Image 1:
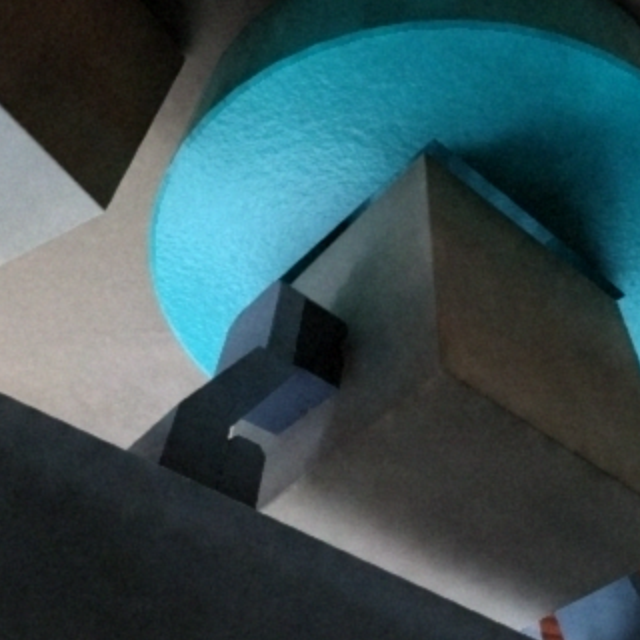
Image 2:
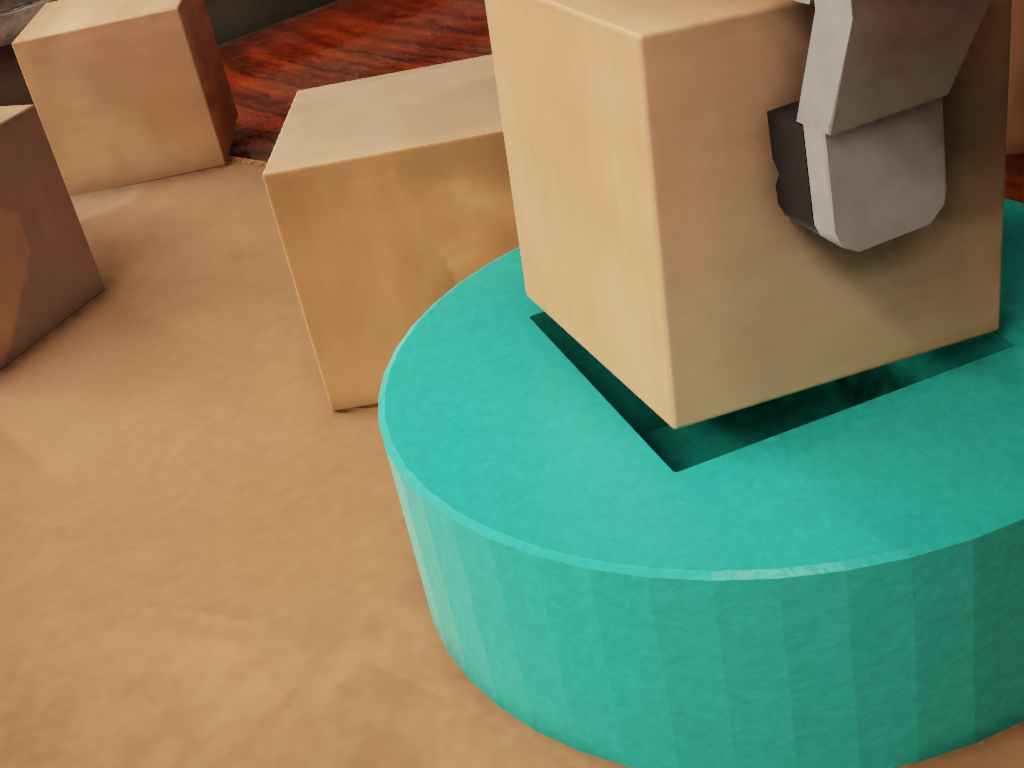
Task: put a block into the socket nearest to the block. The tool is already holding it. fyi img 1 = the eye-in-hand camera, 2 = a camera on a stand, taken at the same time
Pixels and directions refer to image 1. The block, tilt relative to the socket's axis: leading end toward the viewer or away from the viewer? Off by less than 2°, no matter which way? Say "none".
away
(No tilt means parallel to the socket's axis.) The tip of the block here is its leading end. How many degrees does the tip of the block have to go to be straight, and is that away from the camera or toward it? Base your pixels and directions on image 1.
4°, toward the camera
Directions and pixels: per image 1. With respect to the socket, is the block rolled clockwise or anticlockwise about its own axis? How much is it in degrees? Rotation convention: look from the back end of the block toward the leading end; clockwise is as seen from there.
1° anticlockwise
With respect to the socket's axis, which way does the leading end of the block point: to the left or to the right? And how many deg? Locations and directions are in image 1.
2° left
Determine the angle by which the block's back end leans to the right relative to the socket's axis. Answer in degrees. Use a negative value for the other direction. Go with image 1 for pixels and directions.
2
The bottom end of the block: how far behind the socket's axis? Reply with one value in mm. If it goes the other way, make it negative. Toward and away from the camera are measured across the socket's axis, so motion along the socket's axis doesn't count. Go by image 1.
0.5
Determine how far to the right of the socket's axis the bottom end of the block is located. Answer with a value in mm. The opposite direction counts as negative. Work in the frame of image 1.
-0.8
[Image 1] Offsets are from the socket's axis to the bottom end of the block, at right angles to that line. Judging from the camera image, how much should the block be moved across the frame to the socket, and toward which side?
0.8 mm toward the right
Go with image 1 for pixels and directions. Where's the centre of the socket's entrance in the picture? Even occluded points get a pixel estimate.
(438, 297)
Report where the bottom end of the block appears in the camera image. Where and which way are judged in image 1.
(435, 310)
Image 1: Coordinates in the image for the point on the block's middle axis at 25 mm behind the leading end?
(442, 391)
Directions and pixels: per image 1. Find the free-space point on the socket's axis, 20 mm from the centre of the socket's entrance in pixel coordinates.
(441, 363)
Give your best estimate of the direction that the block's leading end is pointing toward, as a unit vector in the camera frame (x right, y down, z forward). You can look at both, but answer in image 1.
[0.00, -0.60, 0.80]
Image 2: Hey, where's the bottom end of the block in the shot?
(744, 312)
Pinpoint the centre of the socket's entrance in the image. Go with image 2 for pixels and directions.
(751, 329)
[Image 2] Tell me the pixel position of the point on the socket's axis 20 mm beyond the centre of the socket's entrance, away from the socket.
(740, 225)
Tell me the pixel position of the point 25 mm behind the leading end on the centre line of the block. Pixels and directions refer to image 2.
(738, 174)
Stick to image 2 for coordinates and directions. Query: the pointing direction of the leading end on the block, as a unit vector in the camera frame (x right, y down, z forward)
[0.12, 0.88, 0.45]
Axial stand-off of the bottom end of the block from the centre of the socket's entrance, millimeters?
3.7 mm
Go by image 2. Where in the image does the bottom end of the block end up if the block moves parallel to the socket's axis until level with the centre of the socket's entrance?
(746, 331)
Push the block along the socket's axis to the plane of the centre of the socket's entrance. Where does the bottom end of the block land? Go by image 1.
(434, 299)
